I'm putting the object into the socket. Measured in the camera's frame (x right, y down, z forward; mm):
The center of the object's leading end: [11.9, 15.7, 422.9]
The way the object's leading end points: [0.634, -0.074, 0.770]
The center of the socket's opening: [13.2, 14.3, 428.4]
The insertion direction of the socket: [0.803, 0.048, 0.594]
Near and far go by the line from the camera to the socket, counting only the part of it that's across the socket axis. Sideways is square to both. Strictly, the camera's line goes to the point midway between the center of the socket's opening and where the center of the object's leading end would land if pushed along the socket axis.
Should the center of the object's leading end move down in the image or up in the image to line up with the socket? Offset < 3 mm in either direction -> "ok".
ok
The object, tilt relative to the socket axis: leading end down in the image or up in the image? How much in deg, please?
Up, 7°
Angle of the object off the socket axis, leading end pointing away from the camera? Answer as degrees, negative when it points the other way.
14
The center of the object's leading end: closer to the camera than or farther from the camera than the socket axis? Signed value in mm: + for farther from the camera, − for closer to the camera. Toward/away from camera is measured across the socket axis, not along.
-3.6
